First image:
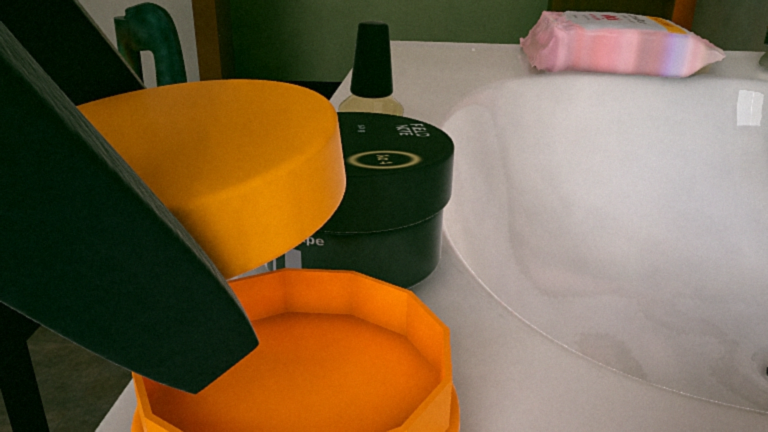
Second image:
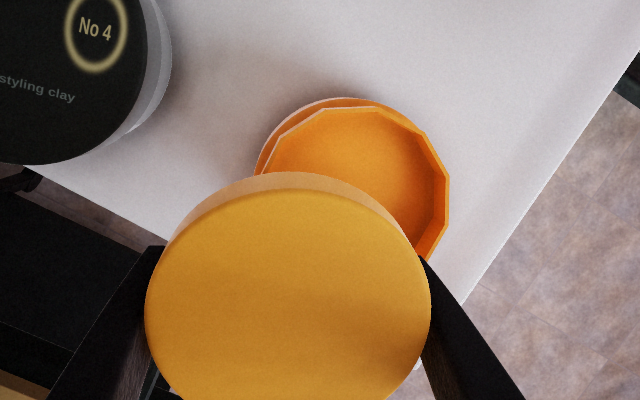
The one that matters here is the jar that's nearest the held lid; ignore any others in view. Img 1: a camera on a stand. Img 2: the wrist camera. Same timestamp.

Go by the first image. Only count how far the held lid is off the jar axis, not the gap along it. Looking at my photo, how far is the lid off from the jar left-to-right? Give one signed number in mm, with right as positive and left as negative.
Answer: -23 mm
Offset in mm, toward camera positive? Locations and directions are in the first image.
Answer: -18 mm
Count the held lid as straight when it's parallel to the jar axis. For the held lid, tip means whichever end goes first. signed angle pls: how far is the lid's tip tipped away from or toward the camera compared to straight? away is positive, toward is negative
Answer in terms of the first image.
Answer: +1.6°
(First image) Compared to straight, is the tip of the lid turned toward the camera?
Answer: No
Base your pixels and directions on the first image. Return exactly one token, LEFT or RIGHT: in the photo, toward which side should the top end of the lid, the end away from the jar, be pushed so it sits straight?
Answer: RIGHT
